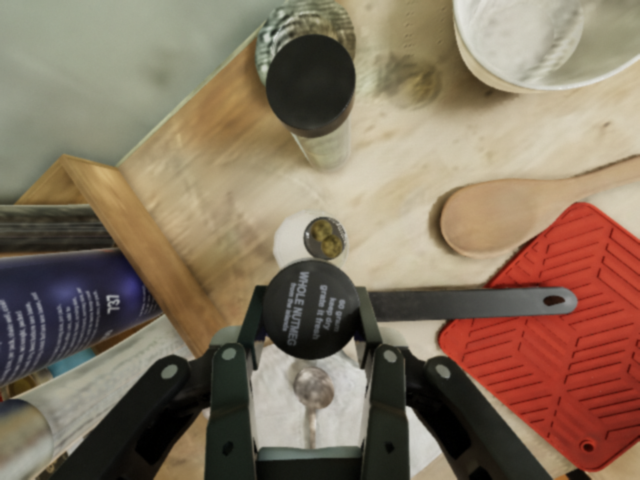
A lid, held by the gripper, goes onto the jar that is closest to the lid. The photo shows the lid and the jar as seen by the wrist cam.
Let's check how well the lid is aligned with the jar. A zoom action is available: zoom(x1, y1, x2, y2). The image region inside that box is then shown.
zoom(130, 170, 440, 480)
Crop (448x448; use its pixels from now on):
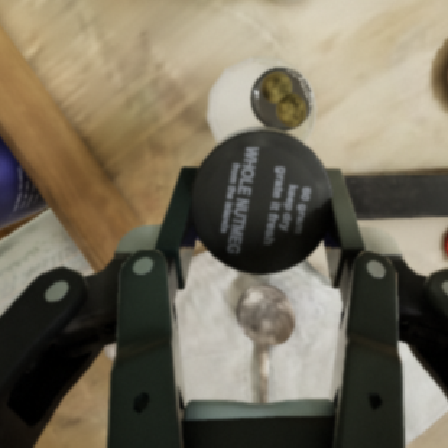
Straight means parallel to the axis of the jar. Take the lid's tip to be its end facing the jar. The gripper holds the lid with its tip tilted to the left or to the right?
The tip is tilted to the left.
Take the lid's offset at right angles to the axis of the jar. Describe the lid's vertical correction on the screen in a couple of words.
Move it up
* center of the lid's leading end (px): (261, 191)
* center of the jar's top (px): (258, 112)
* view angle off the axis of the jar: 12°
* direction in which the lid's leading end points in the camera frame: [-0.07, -0.02, 1.00]
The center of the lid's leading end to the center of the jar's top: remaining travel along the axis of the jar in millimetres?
Hard to tell when looking along the axis: about 1 to 16 mm. A look from the side would help.
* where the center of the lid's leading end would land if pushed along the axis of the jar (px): (265, 184)
